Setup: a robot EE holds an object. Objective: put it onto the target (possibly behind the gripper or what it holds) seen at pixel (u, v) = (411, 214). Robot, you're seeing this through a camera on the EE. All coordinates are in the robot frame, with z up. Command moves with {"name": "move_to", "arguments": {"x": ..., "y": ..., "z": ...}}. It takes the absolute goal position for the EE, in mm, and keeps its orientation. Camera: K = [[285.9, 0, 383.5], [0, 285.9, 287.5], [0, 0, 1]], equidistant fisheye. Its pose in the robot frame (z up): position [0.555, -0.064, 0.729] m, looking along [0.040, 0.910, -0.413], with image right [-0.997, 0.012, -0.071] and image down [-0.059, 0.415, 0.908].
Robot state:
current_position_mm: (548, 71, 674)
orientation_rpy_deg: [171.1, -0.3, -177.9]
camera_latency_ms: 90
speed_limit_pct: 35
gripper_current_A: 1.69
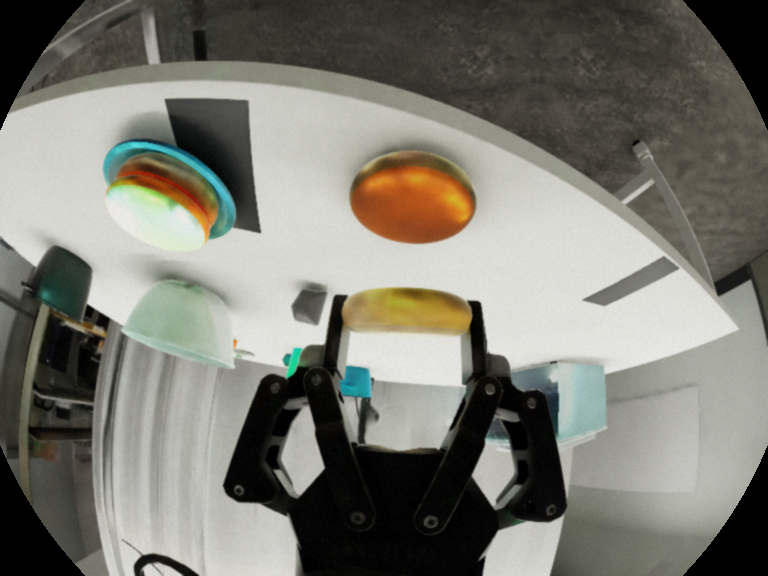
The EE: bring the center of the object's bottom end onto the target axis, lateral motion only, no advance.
{"name": "move_to", "arguments": {"x": 549, "y": 54, "z": 674}}
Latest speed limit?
35%
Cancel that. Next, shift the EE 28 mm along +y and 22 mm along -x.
{"name": "move_to", "arguments": {"x": 526, "y": 99, "z": 674}}
